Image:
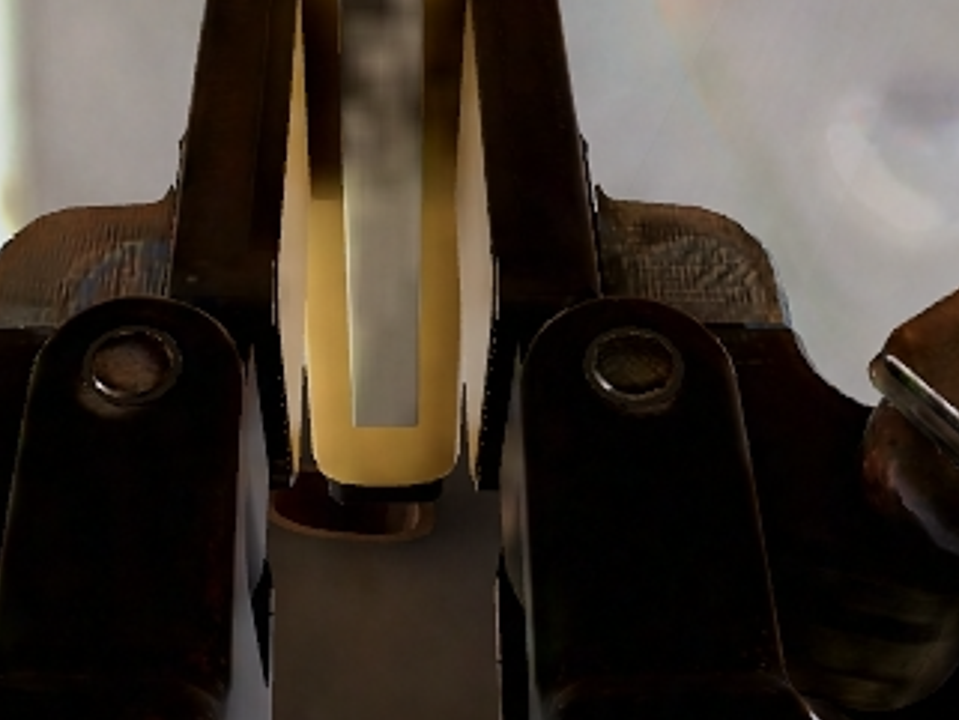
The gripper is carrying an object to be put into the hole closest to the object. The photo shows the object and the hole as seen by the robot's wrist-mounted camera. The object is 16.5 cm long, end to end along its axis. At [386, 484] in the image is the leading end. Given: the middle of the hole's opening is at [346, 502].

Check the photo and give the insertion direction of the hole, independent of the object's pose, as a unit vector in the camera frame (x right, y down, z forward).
[-0.18, 0.91, 0.37]
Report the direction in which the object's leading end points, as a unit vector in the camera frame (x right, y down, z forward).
[-0.03, 0.82, 0.58]
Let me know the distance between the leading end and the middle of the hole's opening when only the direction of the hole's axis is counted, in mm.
3.8 mm
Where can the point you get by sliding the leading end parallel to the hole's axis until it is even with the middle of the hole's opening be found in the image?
[381, 510]
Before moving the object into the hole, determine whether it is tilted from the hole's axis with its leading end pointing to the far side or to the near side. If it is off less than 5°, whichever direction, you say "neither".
Far side
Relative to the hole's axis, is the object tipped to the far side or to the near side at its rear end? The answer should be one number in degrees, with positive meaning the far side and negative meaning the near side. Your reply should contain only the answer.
-14
